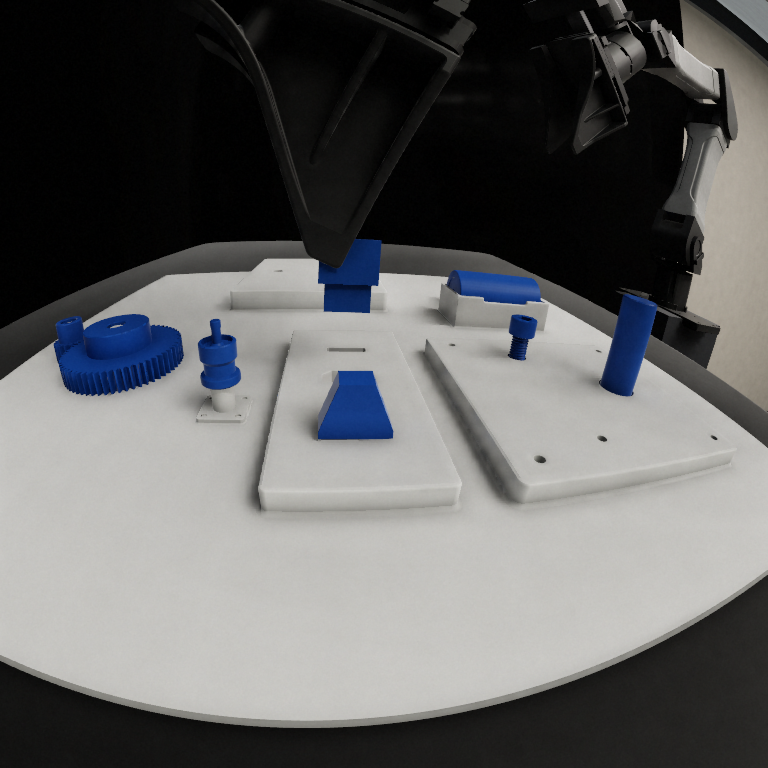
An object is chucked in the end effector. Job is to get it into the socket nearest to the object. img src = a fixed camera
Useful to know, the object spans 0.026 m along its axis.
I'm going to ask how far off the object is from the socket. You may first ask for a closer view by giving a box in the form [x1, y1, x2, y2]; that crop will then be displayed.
[220, 220, 450, 450]
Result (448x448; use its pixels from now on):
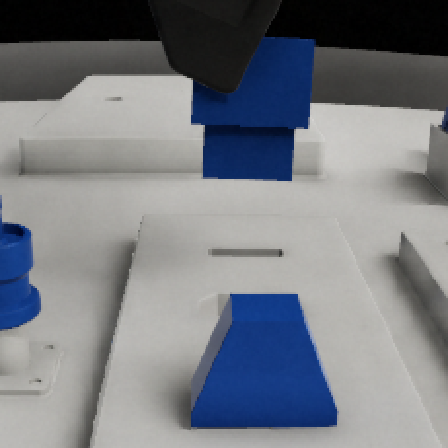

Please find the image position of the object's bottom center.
(246, 175)

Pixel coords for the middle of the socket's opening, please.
(247, 303)

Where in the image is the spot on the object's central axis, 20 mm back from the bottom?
(251, 69)

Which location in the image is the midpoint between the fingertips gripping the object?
(199, 78)

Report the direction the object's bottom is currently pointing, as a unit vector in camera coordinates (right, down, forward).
[-0.07, 0.93, 0.37]

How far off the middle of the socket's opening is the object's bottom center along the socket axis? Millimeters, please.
23.1 mm

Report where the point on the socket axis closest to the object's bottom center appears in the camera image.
(252, 187)

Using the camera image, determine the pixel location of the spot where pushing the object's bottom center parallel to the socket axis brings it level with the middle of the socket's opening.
(242, 287)

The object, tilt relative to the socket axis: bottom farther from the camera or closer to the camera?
Closer

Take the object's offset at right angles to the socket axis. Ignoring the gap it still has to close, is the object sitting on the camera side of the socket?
No

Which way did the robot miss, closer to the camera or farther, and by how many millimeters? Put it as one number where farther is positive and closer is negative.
+7.6 mm
